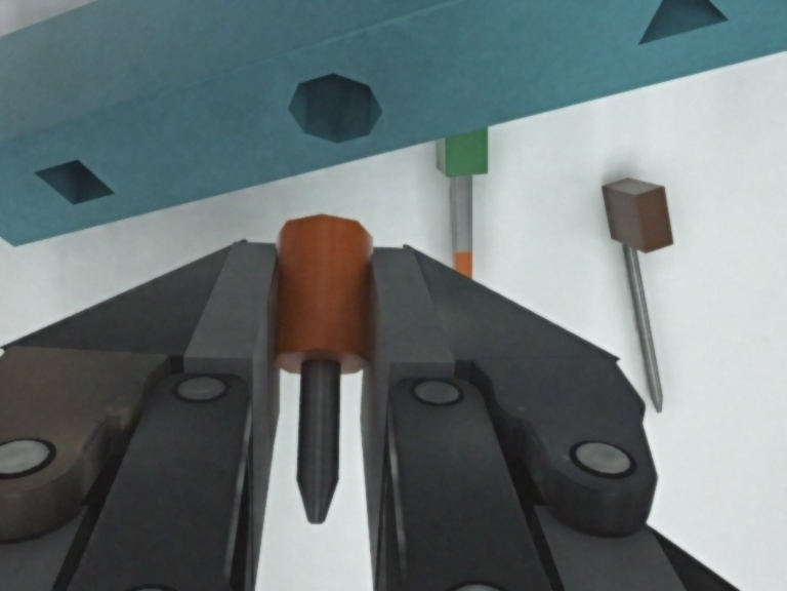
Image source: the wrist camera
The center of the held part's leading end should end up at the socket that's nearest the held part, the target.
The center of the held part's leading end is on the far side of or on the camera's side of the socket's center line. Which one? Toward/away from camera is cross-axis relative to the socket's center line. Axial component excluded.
Camera's side
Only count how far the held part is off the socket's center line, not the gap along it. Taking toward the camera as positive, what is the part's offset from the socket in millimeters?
5.3 mm
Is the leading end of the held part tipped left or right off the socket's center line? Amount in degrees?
3° left
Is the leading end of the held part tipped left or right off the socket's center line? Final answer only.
Left
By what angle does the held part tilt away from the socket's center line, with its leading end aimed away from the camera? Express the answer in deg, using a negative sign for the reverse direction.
-10
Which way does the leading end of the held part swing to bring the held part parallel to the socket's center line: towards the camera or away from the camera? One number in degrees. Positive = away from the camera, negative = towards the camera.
10
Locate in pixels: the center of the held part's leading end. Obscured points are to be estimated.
(324, 235)
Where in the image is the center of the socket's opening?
(335, 110)
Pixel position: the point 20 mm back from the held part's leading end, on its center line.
(320, 380)
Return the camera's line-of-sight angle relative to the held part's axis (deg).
64
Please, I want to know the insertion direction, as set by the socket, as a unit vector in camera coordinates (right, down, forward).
[0.01, -0.86, 0.52]
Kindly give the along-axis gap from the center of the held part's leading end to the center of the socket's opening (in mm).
28.6
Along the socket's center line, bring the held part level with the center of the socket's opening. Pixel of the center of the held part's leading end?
(336, 85)
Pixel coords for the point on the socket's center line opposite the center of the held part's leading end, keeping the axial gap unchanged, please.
(324, 257)
